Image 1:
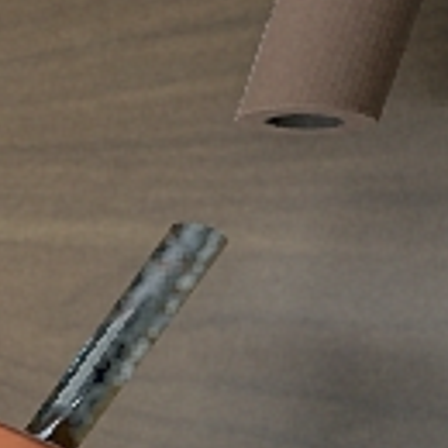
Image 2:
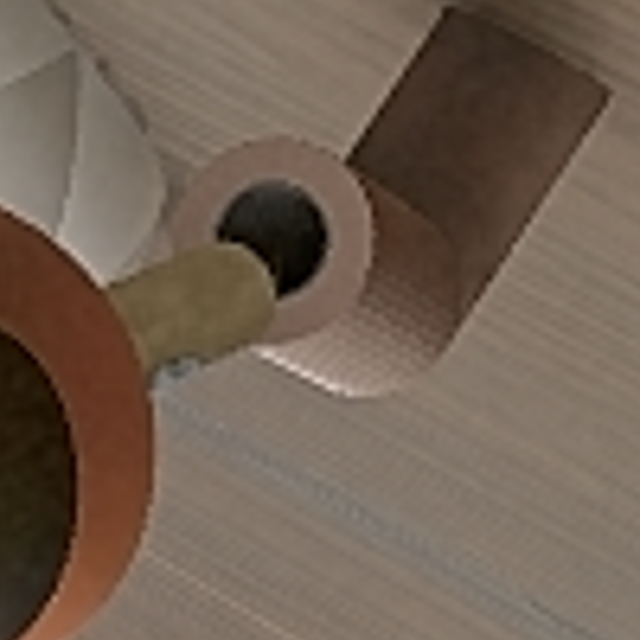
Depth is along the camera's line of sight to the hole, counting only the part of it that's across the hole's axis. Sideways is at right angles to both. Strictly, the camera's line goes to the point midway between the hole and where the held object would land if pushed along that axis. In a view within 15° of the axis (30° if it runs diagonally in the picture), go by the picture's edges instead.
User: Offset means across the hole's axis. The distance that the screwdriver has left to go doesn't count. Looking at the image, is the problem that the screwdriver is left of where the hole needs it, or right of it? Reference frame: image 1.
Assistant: It's left of it.
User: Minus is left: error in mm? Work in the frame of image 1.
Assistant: -7.9 mm
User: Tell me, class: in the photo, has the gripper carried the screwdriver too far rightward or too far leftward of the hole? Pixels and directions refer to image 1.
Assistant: It has carried it too far leftward.
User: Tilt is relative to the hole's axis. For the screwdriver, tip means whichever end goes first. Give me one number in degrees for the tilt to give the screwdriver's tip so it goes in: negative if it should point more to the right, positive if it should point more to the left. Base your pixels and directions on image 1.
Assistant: +13°
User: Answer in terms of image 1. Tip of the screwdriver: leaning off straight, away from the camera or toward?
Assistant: Away
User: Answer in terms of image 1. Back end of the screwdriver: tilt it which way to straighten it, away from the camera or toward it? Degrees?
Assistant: Away from the camera, 15°
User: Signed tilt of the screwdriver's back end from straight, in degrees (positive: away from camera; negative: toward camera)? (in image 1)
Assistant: -15°
